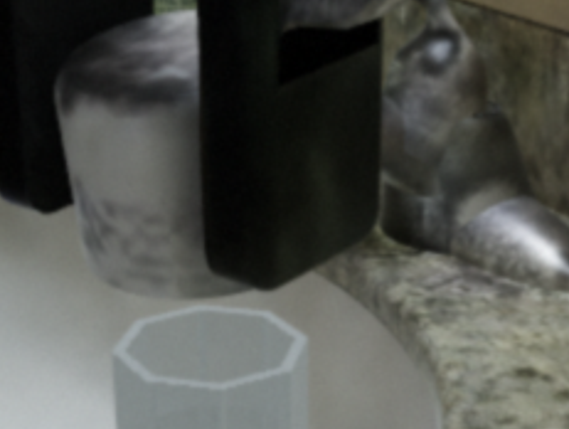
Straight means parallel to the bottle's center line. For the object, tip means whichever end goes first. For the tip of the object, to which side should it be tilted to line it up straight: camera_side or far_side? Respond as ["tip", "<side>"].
["tip", "camera_side"]
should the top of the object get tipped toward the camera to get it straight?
no
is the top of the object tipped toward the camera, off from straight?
yes
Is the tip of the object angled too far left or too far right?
Too far right
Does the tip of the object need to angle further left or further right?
Further left
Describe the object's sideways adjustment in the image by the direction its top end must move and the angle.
Right, 5°
